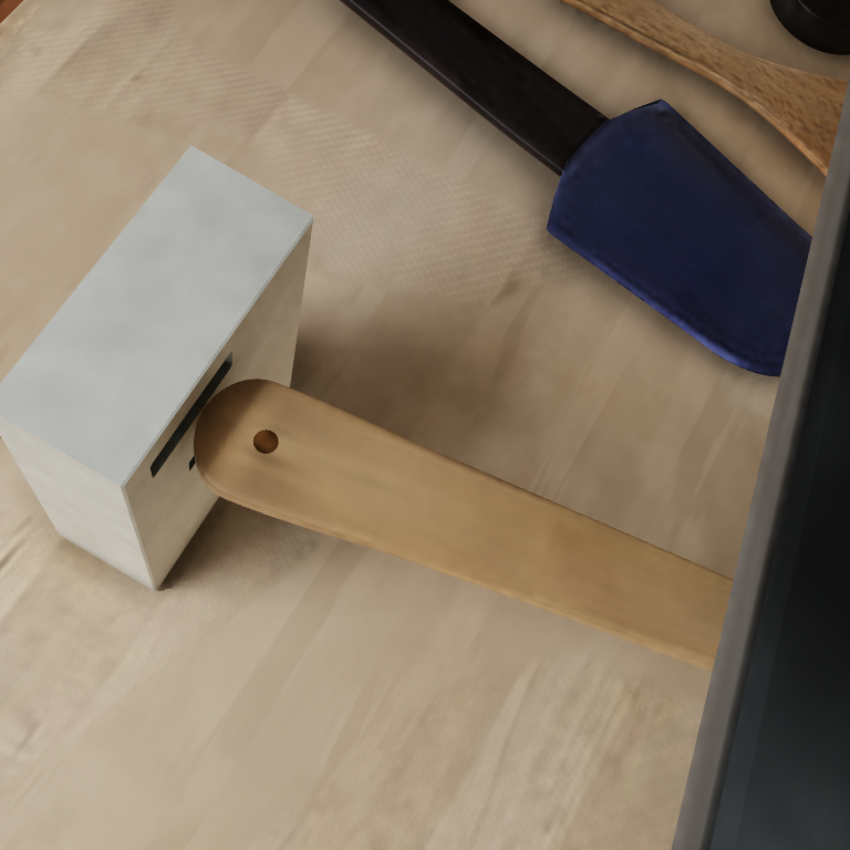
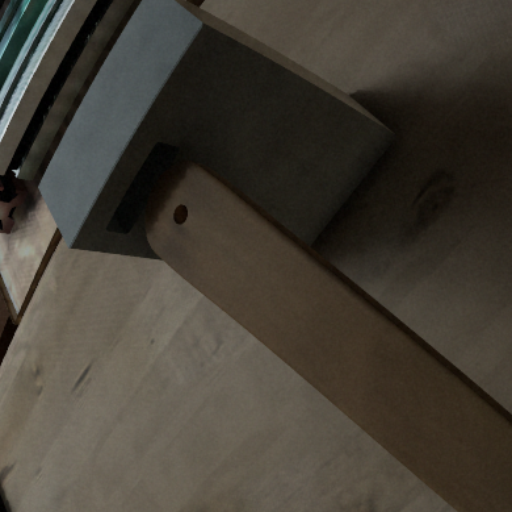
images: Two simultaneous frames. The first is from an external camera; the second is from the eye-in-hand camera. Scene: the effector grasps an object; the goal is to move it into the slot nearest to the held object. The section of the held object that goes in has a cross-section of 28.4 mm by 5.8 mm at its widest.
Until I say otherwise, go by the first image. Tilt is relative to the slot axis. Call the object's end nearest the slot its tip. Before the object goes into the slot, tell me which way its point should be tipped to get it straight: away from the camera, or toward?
Away
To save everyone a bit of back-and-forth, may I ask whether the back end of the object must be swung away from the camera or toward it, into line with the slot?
Toward
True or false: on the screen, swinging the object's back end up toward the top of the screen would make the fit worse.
True
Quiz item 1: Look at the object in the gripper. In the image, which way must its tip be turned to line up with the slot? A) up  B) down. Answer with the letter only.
A
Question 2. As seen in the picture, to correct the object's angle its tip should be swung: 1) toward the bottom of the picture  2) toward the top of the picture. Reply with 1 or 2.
2
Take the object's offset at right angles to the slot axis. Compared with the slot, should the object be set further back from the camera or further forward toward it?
Further forward
